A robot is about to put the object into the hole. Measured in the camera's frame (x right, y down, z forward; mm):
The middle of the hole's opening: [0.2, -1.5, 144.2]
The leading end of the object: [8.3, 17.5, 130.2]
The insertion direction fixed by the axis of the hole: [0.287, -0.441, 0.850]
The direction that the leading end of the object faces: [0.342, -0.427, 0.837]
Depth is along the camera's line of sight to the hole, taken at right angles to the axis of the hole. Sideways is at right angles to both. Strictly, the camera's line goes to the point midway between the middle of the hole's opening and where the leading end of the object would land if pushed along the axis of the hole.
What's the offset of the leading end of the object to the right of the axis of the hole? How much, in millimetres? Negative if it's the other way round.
+16.8

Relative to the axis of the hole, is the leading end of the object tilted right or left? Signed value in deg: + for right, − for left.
+3

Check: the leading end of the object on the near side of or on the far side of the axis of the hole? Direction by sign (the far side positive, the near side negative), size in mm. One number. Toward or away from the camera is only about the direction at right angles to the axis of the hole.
+4.1
